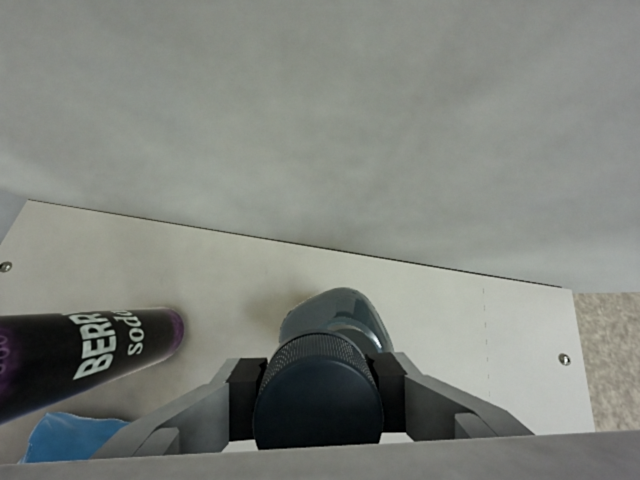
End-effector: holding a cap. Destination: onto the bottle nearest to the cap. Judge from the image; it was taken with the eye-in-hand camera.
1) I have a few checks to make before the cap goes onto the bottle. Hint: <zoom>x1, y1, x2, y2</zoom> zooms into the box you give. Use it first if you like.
<zoom>130, 200, 410, 480</zoom>
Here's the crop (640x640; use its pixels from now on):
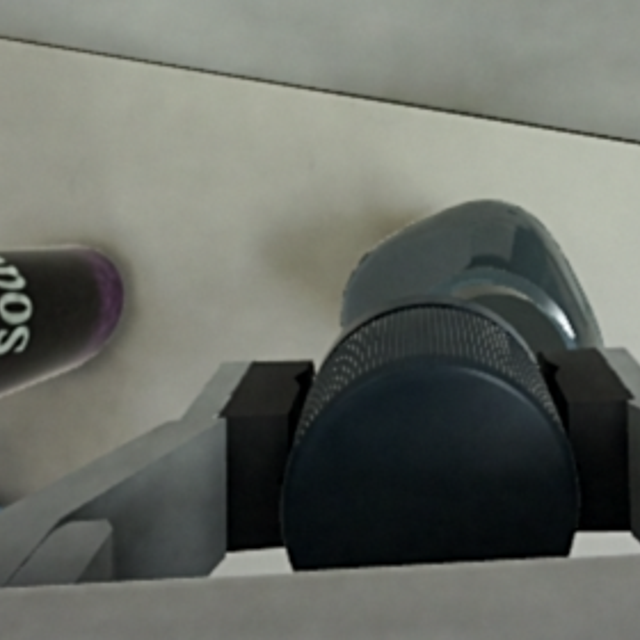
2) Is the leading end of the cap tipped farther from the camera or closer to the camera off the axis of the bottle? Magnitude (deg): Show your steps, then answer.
If it were straight, the cap would be seen about 18° from end-on
It's seen about 33° from end-on
Its tail end leans 33 - 18 = 15° farther from the camera, so its leading end points closer to the camera
=> Closer, 15°
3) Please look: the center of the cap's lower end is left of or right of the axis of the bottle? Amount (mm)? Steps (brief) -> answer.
Leading end at [427, 413], bottle at [500, 391]
Gap along the axis ≈ 7.3 mm
Pushed straight on, it lands at [427, 398]
Its miss has a component of 72.5 px left
Scale that way ≈ 5.62 px/mm
Offset = 72.5 / 5.62 = 12.9 mm
=> Left, 12.9 mm
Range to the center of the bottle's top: 10.2 cm
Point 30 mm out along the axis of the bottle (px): [540, 474]
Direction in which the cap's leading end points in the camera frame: [-0.04, 0.01, 1.00]
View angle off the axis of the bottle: 18°
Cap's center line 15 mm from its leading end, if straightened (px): [429, 455]
